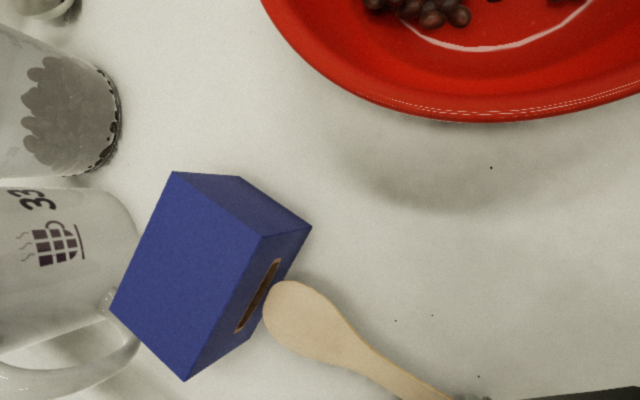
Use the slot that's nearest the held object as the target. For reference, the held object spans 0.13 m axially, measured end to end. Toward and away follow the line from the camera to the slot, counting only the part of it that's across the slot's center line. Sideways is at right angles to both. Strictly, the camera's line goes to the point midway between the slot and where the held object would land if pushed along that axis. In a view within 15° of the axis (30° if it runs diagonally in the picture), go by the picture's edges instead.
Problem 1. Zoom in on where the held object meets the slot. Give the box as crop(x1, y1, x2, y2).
crop(170, 80, 490, 400)
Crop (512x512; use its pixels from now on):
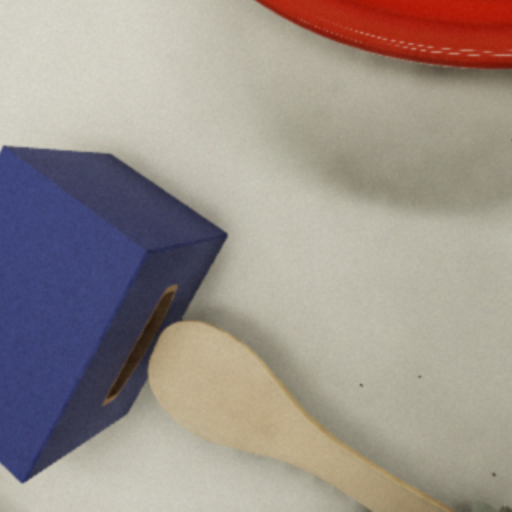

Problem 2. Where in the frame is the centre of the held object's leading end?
(155, 346)

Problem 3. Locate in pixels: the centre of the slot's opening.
(142, 344)

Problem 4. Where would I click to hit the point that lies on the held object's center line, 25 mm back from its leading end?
(230, 394)

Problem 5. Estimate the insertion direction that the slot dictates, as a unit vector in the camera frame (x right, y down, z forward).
[-0.80, -0.52, 0.31]

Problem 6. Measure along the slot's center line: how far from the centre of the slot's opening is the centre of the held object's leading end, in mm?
2 mm

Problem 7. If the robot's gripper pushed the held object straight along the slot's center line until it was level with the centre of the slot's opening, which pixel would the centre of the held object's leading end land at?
(150, 341)

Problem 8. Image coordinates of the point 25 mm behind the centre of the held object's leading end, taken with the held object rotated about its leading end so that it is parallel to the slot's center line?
(226, 402)

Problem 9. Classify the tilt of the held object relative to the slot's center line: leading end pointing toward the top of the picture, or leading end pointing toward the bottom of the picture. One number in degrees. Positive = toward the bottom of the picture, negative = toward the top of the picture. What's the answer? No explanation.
5

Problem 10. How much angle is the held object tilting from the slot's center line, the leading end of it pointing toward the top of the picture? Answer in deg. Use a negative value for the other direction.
-5

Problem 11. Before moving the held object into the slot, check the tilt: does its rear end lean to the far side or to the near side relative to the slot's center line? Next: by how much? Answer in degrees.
3° to the near side

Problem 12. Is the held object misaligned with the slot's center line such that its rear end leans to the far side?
No

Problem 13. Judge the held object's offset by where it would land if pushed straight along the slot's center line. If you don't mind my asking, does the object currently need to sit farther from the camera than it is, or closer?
closer
